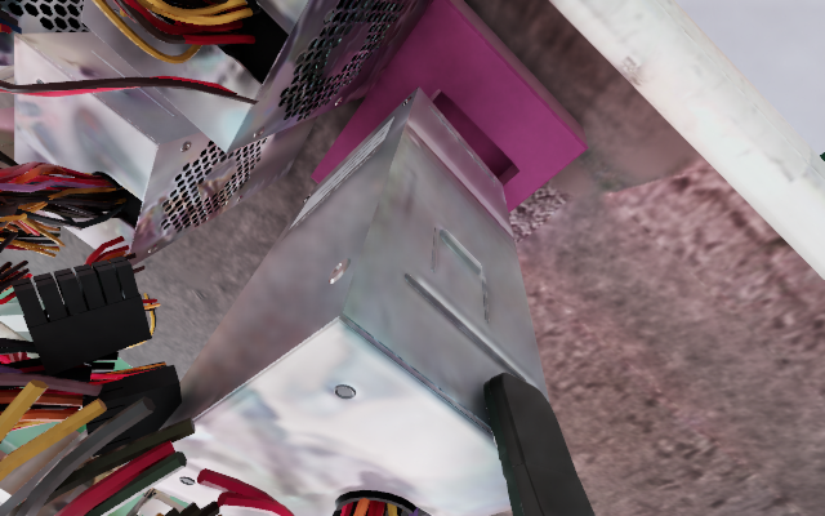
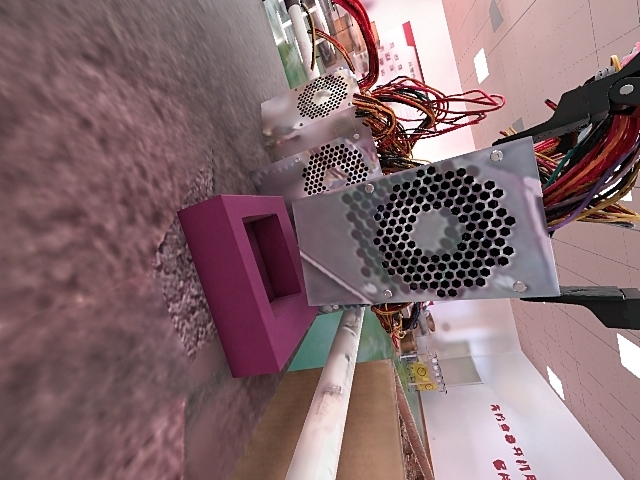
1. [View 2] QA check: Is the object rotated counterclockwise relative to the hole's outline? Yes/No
No
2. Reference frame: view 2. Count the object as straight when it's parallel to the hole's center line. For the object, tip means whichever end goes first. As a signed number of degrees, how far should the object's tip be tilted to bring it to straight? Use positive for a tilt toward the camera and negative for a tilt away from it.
+10.8°
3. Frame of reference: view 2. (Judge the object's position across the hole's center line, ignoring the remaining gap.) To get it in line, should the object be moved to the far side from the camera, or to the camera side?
To the camera side, 10.5 mm.
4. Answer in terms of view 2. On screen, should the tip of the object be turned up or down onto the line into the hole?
down
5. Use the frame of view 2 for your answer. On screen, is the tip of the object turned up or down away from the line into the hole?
up
